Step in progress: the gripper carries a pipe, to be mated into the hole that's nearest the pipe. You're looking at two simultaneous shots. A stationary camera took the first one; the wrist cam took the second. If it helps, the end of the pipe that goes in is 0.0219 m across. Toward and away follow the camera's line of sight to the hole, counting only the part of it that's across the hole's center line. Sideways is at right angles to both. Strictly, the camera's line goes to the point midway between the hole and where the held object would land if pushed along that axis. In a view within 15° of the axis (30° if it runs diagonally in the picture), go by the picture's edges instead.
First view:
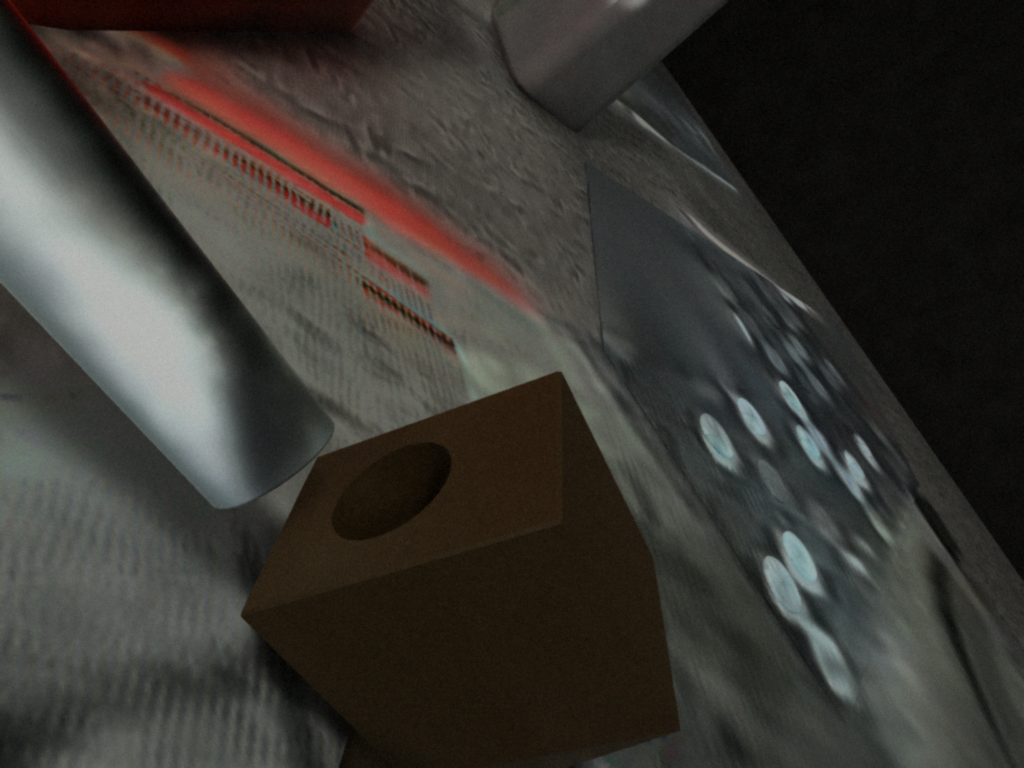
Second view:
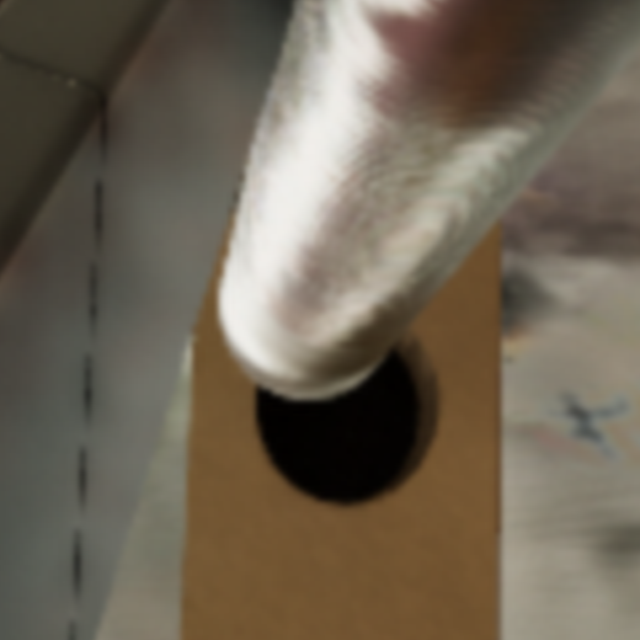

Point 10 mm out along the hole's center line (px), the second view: (351, 400)
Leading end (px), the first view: (277, 464)
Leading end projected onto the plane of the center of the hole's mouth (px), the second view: (305, 311)
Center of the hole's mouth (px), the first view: (391, 488)
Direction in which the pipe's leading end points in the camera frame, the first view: [0.45, 0.77, 0.44]
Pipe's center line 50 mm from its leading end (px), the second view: (333, 252)
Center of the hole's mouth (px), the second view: (348, 403)
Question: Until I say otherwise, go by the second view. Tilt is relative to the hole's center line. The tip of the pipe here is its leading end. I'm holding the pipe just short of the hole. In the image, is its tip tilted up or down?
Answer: Down
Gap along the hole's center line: 14.9 mm
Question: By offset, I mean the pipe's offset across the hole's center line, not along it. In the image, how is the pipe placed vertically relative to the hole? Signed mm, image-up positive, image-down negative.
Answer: +10.8 mm
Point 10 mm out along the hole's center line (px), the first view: (360, 445)
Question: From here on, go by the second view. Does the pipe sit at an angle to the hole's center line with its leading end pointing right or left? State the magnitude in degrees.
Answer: Left, 1°
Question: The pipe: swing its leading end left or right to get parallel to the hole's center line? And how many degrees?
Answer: Right, 1°
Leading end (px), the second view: (309, 303)
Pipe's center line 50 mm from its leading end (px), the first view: (31, 176)
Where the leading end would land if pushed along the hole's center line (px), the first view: (329, 528)
